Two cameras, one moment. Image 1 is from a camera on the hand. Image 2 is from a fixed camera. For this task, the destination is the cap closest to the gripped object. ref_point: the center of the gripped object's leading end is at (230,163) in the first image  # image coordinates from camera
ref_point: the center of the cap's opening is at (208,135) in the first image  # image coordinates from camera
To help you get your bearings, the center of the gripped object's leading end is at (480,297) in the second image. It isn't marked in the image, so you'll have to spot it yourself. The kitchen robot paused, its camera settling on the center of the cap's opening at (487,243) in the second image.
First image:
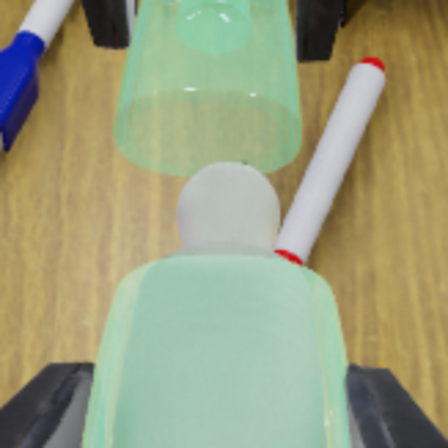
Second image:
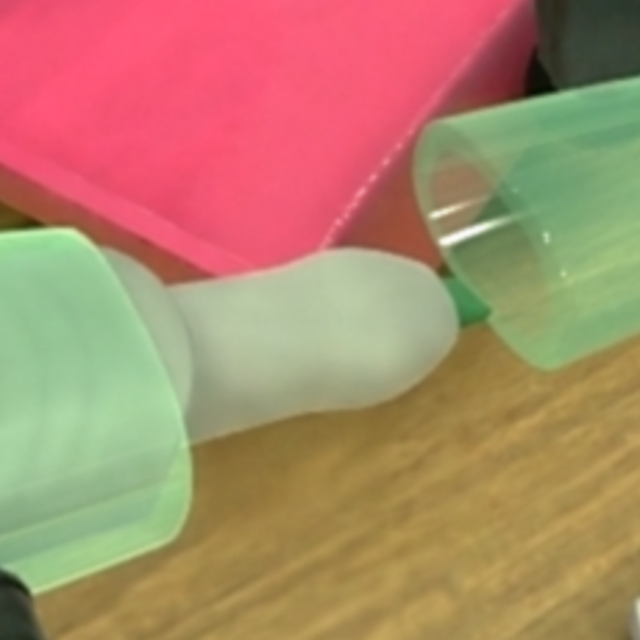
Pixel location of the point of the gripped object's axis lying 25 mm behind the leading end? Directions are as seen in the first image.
(226,266)

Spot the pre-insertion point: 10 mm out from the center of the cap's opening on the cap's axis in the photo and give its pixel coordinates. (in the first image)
(205,184)

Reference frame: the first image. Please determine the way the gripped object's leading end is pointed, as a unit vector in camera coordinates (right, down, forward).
[-0.04, -0.57, 0.82]

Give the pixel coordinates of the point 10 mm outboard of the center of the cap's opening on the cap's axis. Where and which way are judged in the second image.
(386,275)

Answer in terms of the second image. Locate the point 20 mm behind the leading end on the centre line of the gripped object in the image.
(278,342)

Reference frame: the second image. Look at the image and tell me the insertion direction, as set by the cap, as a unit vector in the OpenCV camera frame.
[0.84, -0.24, 0.49]

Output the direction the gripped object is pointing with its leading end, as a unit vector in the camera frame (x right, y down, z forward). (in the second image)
[0.78, -0.11, 0.61]

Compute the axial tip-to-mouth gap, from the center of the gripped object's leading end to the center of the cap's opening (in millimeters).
1.9 mm

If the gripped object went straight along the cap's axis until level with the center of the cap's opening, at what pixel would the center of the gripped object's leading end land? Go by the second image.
(497,291)

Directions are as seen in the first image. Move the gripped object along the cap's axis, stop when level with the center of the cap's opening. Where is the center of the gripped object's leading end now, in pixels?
(231,154)

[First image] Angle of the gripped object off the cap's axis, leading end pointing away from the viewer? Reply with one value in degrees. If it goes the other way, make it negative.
10

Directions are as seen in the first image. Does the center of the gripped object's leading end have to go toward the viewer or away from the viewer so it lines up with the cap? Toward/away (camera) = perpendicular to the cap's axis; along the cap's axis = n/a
toward

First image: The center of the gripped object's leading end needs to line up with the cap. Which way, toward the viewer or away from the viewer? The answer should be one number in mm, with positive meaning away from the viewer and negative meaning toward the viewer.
-3.0

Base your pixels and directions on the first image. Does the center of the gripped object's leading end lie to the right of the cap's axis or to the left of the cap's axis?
right

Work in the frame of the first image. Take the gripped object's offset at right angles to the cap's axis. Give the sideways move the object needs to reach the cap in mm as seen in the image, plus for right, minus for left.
-3.2 mm

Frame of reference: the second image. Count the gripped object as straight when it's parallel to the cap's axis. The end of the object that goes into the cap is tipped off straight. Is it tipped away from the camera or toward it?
away

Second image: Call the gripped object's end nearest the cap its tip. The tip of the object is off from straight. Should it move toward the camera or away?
toward
